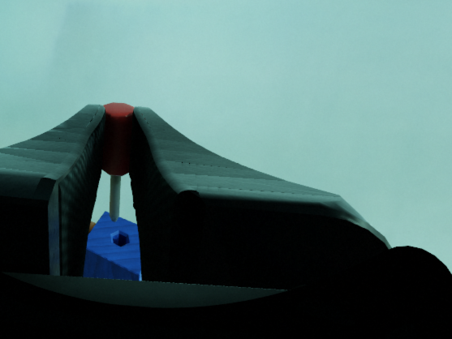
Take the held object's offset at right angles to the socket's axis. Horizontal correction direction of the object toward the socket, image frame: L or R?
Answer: R
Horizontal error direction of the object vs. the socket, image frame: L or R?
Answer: L
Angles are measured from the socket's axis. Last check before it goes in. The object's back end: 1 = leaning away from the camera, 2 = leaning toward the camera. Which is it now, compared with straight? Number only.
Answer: 2
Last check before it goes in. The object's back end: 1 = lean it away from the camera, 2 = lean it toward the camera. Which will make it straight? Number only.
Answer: 1
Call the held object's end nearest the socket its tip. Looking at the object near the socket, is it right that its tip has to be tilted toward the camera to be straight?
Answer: Yes
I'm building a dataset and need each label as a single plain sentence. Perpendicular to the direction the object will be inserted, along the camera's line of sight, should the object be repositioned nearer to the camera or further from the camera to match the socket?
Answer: It should be repositioned nearer to the camera.
